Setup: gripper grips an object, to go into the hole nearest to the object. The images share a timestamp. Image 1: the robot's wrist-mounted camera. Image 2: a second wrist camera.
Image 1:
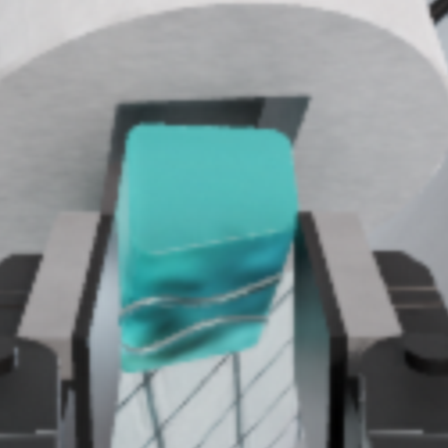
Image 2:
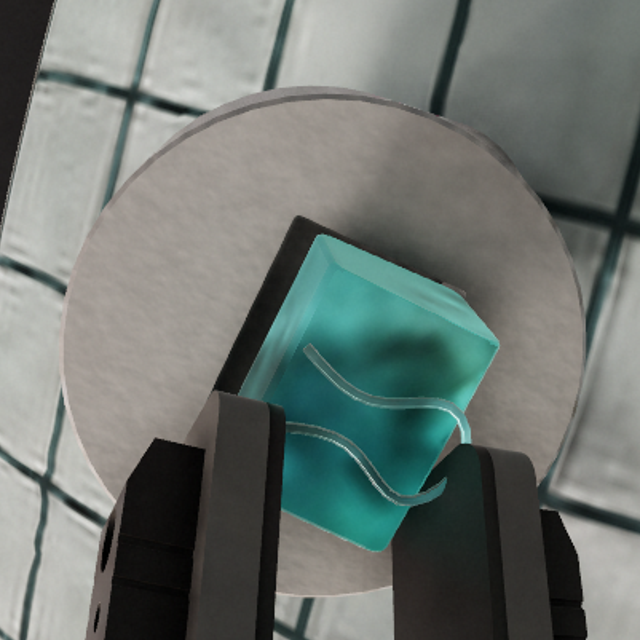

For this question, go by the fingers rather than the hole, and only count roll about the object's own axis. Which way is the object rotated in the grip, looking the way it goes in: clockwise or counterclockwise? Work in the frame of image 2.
clockwise
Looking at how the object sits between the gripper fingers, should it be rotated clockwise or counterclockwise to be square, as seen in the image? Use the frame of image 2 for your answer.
Counterclockwise
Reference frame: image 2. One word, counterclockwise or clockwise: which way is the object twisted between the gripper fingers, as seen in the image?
clockwise
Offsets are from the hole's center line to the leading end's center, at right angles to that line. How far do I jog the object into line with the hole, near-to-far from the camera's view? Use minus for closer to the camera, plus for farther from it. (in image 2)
+1.1 mm
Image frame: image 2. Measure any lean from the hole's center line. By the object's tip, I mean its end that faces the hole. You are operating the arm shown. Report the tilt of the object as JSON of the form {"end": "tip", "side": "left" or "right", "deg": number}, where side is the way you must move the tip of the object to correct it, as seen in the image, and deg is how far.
{"end": "tip", "side": "right", "deg": 3}
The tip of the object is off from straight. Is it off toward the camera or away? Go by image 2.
toward
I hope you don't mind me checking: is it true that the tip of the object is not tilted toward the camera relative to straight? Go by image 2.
No
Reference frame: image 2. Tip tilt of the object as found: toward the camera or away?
As found, the tip is tilted 6° toward the camera.
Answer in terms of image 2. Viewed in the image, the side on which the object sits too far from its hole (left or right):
Right
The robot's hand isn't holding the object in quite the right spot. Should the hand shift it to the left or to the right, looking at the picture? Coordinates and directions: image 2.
It should shift it to the left.
